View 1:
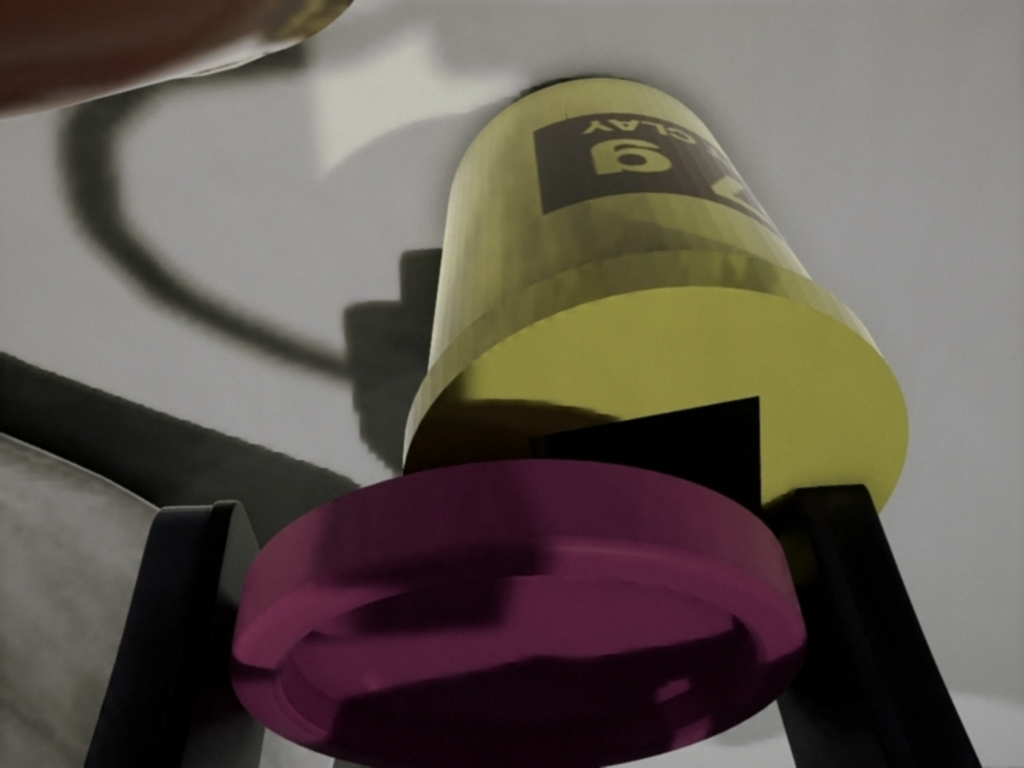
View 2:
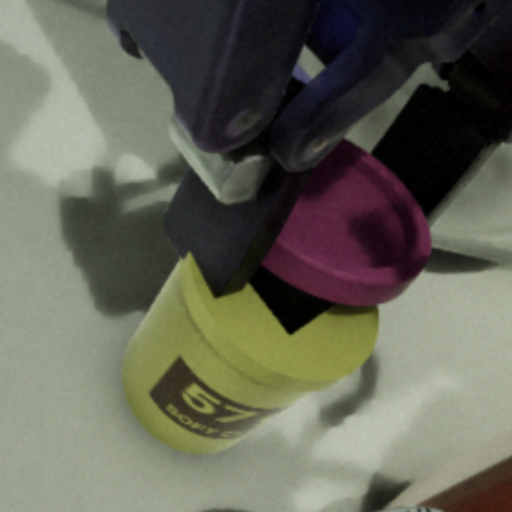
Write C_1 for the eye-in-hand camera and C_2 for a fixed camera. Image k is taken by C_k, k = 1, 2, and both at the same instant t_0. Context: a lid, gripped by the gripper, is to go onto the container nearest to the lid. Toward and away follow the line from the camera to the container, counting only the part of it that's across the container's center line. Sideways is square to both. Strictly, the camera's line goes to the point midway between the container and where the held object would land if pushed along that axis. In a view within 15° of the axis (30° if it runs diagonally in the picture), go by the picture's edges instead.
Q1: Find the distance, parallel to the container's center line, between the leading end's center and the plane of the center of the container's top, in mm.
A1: 5.0 mm

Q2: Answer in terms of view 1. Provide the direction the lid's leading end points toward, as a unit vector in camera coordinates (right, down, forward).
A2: [-0.05, -0.76, 0.65]

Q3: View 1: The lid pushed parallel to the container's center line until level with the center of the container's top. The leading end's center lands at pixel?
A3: x=514, y=571

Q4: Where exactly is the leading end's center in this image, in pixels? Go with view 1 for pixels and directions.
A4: x=517, y=615

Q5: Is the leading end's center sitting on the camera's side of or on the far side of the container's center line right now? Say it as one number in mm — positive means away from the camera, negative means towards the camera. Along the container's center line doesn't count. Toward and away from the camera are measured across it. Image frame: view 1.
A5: +9.1

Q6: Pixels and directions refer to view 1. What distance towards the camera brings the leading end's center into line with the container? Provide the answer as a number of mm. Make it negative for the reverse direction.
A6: +9.1

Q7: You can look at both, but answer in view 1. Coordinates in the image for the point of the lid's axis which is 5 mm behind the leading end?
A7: x=519, y=666

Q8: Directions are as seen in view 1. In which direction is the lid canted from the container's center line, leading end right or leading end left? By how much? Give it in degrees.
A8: right, 1°

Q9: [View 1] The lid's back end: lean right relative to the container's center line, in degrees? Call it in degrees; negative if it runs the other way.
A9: -1

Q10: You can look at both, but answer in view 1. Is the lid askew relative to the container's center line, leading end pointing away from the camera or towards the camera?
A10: towards

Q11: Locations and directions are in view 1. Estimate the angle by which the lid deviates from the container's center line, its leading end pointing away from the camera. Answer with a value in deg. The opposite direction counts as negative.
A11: -8

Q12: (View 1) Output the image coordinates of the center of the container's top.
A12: x=652, y=492

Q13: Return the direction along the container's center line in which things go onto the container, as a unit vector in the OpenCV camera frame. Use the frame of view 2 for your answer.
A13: [-0.47, 0.60, 0.65]

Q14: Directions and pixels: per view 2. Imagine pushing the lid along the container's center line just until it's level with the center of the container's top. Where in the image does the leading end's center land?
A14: x=305, y=228

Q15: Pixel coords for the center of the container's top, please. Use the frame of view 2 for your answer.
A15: x=289, y=279

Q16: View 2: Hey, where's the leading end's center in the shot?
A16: x=316, y=215

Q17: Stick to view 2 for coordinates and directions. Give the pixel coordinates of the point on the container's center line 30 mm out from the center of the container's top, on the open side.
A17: x=371, y=192
